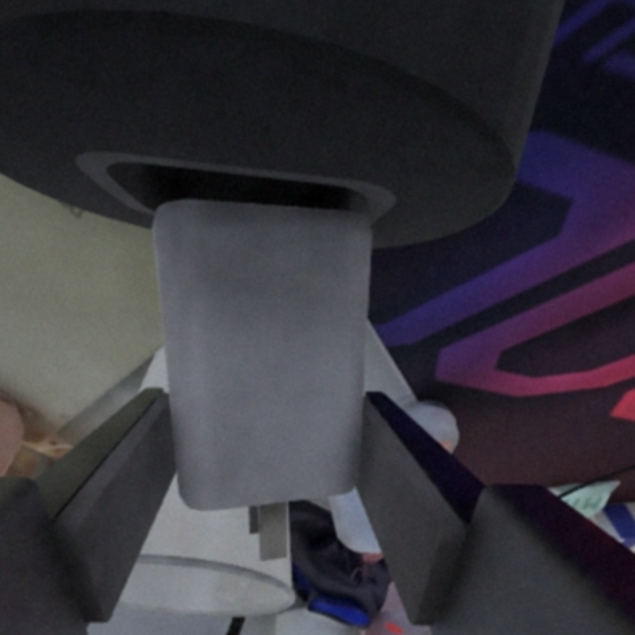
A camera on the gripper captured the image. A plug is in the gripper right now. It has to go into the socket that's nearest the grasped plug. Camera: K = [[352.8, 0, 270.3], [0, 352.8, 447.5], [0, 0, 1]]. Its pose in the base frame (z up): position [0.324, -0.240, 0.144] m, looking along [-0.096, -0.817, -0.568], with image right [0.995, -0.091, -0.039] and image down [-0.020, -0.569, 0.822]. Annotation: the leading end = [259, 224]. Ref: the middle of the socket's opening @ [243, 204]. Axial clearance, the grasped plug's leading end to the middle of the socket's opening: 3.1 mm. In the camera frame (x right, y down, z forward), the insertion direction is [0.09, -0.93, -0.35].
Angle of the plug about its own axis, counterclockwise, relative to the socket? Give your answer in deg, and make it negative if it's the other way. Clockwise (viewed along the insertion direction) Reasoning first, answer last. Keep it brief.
Across its leading end, its midline runs from [156, 218] to [349, 230]
Matched to the socket, that would run from [160, 226] to [357, 223]
So it's rolled about 13° clockwise
Answer: -13

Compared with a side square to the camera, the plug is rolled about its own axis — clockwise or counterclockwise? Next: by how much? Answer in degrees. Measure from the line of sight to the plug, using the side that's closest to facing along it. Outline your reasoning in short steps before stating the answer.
Across its leading end, its midline runs from [156, 218] to [349, 230]
Square to the camera, that would run from [160, 226] to [357, 223]
So it's rolled about 13° clockwise
Answer: Clockwise, 13°

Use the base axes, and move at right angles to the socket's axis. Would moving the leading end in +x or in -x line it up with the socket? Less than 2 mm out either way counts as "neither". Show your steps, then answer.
Move right ≈ -3.3 mm, along [0.98, -0.20, -0.04]
Move away from the camera ≈ 0.7 mm, along [-0.15, -0.55, -0.82]
x: -3.3 × 0.98 + 0.7 × -0.15 = -3.3 mm
Answer: -x

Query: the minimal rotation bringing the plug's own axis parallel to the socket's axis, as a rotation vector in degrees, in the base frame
[4, -4, -5]

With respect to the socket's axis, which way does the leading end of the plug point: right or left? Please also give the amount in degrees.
Left, 6°

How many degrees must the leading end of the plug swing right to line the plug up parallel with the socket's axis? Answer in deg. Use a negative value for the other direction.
6

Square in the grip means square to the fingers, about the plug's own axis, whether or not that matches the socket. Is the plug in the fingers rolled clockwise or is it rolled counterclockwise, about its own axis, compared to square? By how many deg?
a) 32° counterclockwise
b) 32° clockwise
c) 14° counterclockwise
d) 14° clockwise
d

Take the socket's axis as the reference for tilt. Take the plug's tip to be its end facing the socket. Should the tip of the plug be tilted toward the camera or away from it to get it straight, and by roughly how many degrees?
Toward the camera, 5°

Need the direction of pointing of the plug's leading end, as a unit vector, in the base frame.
[0.03, 0.77, -0.63]
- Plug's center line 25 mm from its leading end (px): [262, 357]
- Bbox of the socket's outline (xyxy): [87, 156, 381, 234]
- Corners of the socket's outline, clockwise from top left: [87, 156], [381, 190], [340, 234], [151, 213]
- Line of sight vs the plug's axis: 74°
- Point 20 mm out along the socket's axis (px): [237, 315]
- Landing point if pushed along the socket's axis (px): [260, 205]
